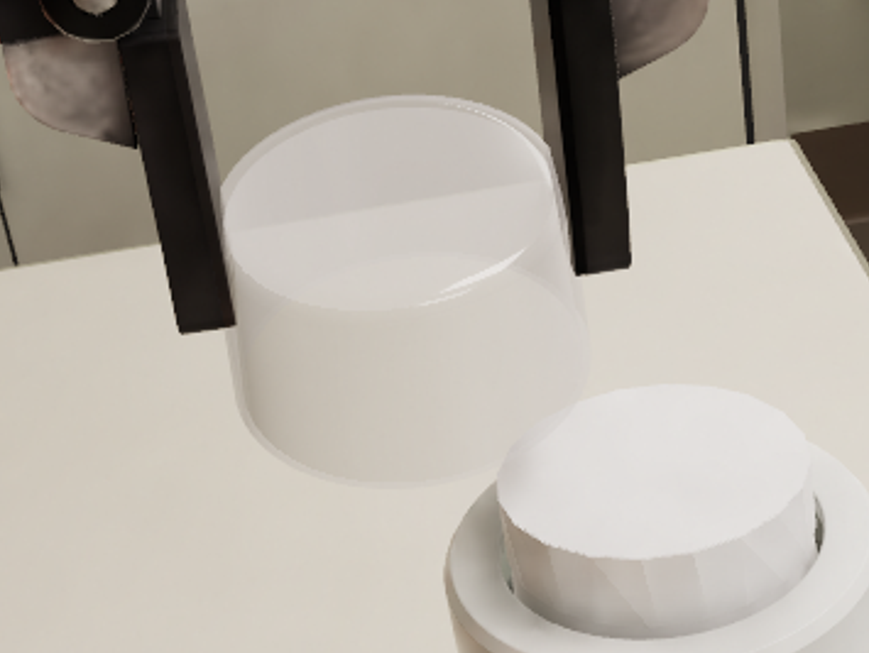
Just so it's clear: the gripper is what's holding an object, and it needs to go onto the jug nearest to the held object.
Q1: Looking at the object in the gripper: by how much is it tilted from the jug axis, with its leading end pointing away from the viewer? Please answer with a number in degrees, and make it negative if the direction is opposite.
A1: 10
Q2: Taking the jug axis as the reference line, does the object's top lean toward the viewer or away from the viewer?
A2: Toward
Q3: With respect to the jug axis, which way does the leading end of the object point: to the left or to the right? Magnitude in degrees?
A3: 1° left
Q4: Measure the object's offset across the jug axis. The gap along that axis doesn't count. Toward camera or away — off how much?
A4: 9.7 mm away from the camera.
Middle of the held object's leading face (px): (414, 365)
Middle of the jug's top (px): (652, 465)
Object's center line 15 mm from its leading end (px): (400, 271)
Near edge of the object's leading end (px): (423, 488)
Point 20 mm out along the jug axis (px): (637, 329)
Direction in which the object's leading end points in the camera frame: [0.03, 0.75, 0.66]
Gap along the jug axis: 13.6 mm
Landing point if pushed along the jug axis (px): (429, 454)
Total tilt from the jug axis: 10°
